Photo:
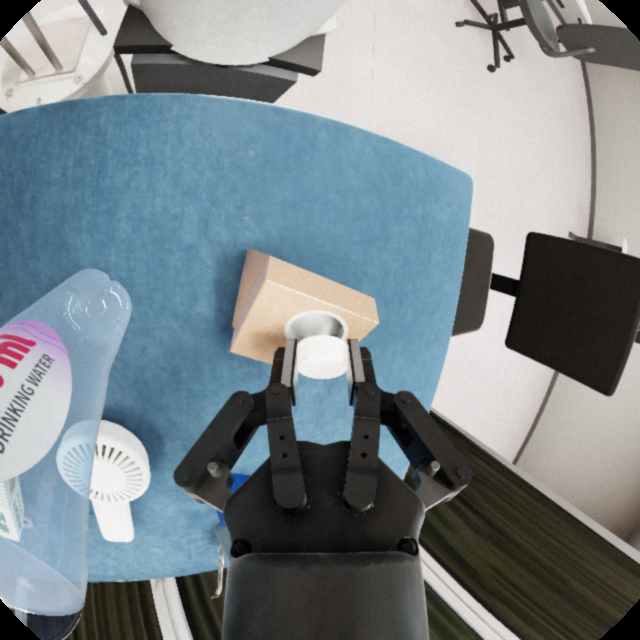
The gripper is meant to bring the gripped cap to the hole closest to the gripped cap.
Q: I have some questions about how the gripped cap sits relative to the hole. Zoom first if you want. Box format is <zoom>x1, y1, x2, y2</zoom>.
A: <zoom>250, 270, 380, 400</zoom>
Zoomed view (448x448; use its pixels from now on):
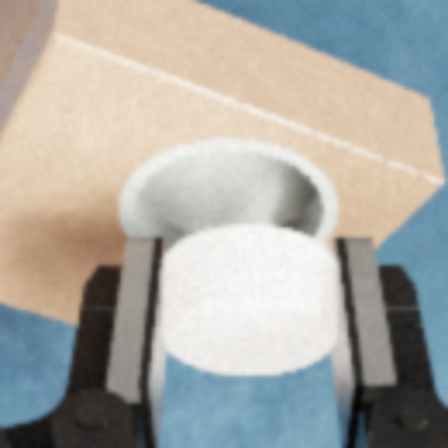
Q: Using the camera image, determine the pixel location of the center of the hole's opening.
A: (228, 214)
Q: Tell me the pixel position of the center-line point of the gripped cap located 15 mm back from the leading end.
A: (248, 344)
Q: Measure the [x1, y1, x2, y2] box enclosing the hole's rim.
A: [134, 149, 323, 270]
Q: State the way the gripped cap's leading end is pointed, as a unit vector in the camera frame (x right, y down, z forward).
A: [0.01, -0.82, 0.57]
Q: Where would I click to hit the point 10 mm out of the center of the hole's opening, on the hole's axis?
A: (228, 255)
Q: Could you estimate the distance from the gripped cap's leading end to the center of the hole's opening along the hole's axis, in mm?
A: 16 mm
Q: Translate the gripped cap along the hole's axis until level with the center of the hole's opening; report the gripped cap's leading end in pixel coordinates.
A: (248, 203)
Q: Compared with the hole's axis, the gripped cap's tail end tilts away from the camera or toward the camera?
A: away
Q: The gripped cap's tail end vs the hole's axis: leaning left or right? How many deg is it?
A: left, 1°
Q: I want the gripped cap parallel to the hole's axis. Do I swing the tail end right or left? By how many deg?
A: right, 1°
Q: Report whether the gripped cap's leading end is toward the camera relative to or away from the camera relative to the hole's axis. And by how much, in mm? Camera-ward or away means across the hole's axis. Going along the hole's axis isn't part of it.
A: toward, 3 mm
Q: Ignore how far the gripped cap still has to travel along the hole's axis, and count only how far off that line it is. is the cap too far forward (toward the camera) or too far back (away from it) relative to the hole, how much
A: too far forward, 3 mm
